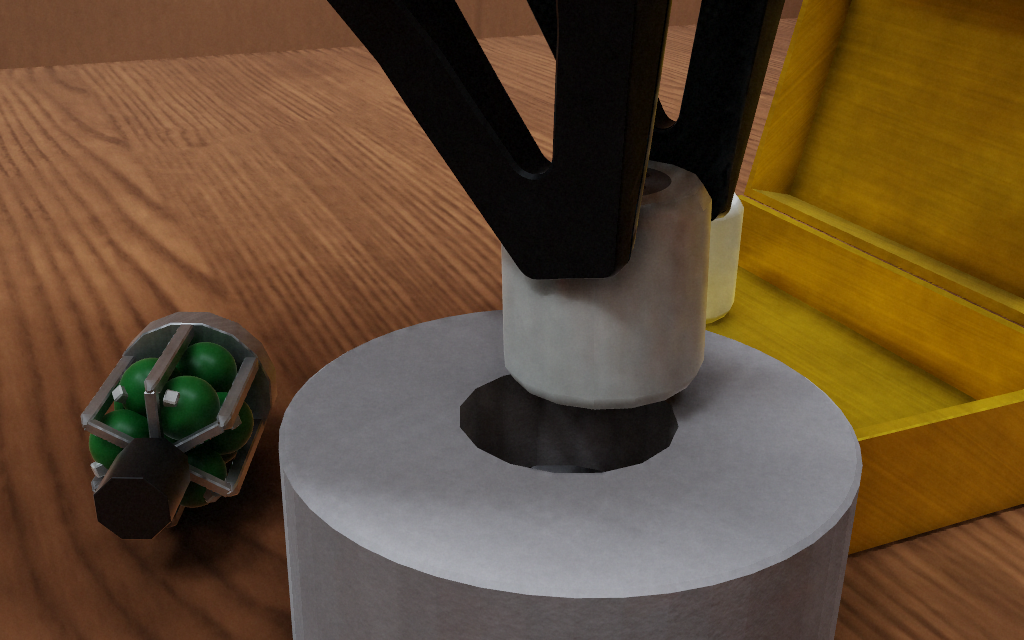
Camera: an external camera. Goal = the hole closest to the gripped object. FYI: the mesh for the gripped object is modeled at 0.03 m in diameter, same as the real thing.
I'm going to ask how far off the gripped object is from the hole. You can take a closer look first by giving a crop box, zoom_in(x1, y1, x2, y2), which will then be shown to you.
zoom_in(320, 130, 830, 640)
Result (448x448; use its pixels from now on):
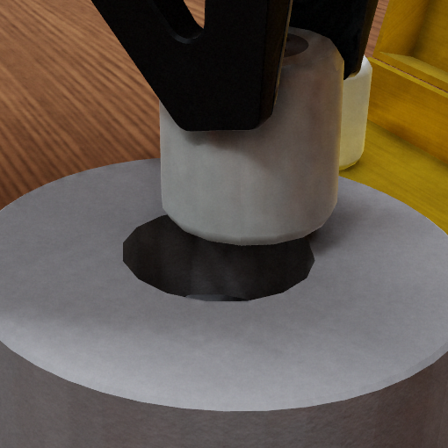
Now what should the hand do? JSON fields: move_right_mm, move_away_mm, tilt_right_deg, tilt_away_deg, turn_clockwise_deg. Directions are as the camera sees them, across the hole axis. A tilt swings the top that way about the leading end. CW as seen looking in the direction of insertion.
{"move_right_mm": -4.8, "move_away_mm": -9.1, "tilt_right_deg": 2, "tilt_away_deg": -1, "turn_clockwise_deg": 0}
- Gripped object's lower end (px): (247,210)
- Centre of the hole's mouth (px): (217,251)
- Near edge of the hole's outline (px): (213,302)
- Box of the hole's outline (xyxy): [122, 209, 315, 301]
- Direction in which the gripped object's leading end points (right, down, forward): [0.02, 0.92, 0.38]
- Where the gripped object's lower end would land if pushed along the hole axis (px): (246,228)
